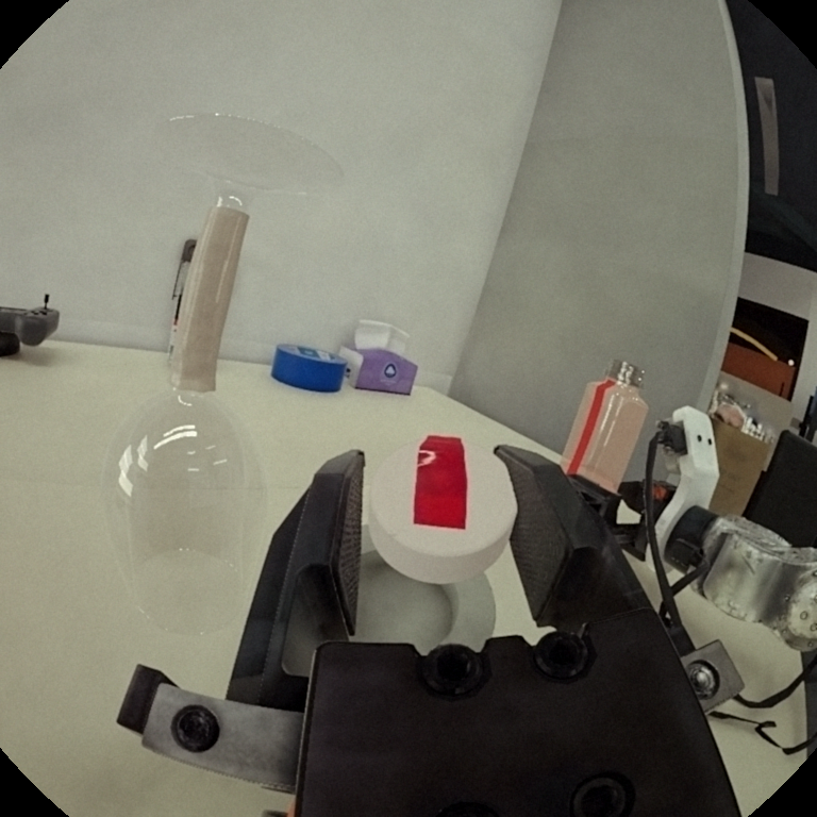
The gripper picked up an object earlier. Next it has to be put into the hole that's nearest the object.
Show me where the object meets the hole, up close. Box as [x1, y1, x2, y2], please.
[250, 400, 560, 710]
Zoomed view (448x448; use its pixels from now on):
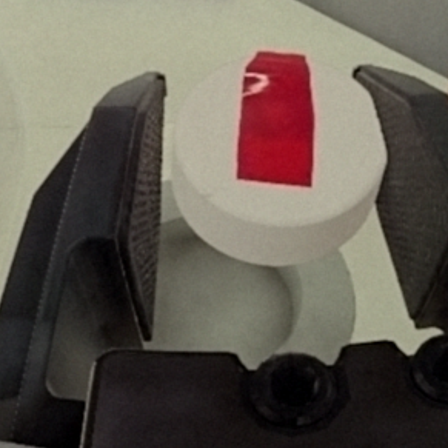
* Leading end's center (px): (276, 171)
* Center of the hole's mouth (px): (209, 288)
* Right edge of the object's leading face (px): (378, 185)
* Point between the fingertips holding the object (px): (272, 76)
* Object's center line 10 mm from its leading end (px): (280, 141)
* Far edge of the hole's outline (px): (228, 216)
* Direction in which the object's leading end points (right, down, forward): [-0.01, 0.76, 0.64]
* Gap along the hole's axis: 29 mm
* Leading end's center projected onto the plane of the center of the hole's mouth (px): (255, 248)
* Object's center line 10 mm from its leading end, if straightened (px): (285, 136)

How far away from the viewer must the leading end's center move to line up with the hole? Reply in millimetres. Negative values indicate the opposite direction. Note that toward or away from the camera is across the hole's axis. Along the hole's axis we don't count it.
-13

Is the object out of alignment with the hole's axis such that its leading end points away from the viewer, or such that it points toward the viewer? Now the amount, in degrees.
8 degrees away

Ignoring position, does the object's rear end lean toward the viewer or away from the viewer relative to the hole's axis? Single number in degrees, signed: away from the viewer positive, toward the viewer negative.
-8

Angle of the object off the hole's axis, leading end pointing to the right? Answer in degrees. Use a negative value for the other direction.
4
